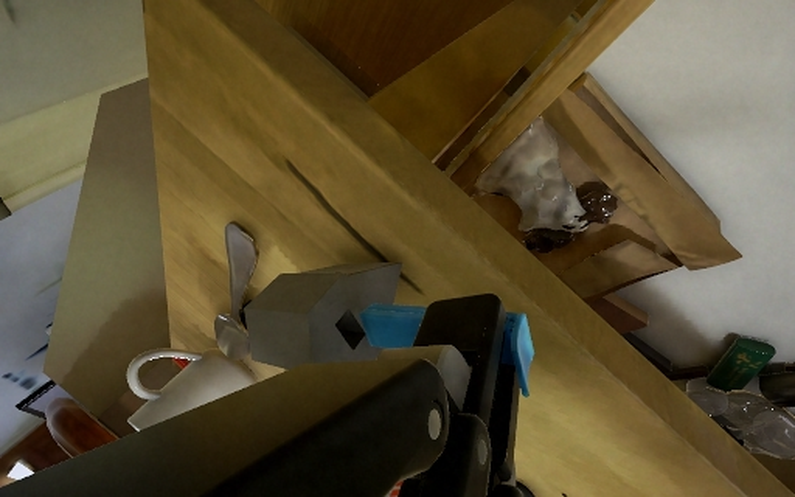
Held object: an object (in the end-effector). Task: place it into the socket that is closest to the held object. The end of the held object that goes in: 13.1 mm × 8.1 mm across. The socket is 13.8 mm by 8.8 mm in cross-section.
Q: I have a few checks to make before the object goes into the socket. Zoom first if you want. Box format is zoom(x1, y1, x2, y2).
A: zoom(290, 250, 450, 410)
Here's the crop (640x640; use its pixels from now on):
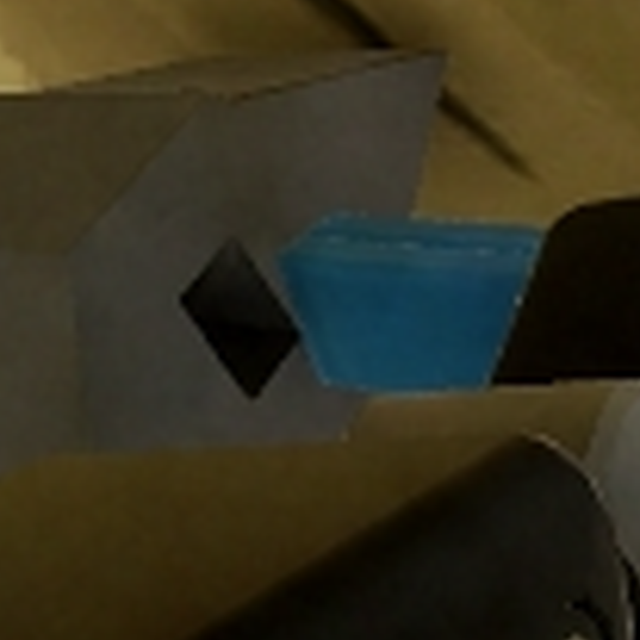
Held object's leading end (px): [323, 296]
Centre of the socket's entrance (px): [242, 318]
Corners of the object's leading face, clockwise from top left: [270, 255], [329, 209], [373, 334], [317, 385]
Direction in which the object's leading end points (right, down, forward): [-0.76, 0.04, 0.65]
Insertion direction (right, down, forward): [-0.76, 0.05, 0.65]
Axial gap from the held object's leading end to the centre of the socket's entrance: 10.3 mm
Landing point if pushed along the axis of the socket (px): [245, 288]
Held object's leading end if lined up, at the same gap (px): [320, 327]
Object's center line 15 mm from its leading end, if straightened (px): [452, 309]
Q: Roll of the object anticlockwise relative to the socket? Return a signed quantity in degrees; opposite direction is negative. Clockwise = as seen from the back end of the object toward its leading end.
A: -14
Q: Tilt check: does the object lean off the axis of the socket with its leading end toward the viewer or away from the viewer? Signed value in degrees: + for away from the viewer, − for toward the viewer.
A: 0
